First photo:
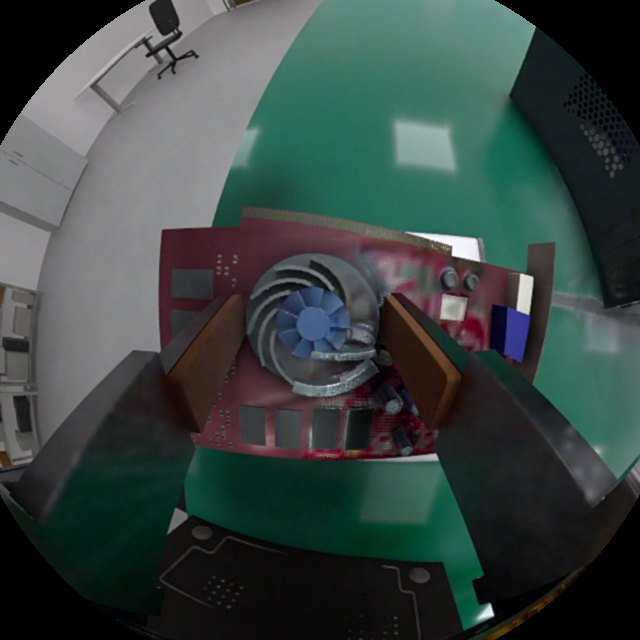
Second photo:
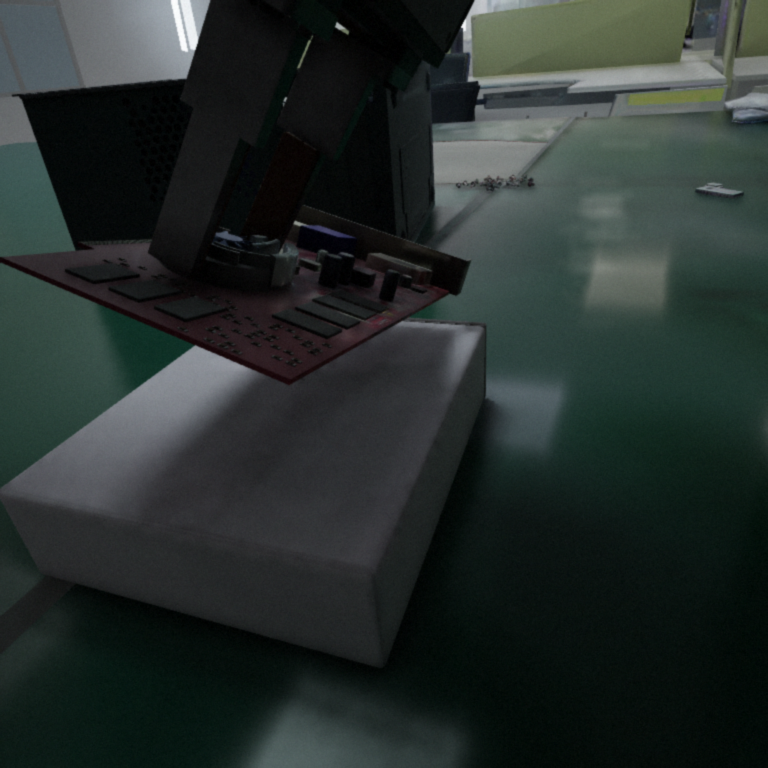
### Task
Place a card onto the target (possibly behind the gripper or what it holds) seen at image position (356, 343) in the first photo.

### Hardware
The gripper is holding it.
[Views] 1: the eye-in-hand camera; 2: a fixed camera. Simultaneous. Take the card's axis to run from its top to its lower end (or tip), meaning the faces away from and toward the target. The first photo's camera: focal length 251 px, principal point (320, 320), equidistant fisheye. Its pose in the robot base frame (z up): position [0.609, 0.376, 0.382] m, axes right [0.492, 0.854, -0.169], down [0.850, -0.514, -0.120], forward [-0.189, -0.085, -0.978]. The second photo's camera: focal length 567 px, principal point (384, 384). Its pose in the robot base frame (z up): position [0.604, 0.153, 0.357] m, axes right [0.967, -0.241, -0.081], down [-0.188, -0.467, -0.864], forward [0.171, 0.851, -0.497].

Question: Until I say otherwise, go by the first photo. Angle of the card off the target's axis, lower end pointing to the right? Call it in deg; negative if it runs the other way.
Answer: -11.8
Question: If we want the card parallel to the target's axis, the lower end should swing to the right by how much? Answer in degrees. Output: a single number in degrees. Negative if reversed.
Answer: +11.8
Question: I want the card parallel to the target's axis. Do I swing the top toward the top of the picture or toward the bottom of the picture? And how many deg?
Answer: up, 17.1°
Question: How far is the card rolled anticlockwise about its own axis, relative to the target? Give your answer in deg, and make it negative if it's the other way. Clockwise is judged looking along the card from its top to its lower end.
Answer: -1.0
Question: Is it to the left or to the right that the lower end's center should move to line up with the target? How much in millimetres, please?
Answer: left, 5.7 mm
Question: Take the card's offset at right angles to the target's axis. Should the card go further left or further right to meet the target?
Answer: left
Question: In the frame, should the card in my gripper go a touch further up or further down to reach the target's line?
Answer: up
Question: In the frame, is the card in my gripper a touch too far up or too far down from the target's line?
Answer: down
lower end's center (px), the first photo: (368, 356)
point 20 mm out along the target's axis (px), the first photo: (355, 342)
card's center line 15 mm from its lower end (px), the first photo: (378, 370)
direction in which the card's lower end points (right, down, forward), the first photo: [-0.04, -0.18, 0.98]
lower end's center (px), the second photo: (285, 279)
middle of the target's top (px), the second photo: (285, 390)
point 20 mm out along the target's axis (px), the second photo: (277, 349)
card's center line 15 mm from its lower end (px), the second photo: (292, 242)
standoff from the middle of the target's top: 49.0 mm
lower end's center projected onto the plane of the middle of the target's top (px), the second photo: (303, 384)
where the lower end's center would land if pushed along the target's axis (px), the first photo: (366, 354)
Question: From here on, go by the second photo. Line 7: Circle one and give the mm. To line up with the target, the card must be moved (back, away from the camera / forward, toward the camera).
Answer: Forward, toward the camera, 1.9 mm
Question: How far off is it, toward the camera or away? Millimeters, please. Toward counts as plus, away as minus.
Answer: -1.9 mm
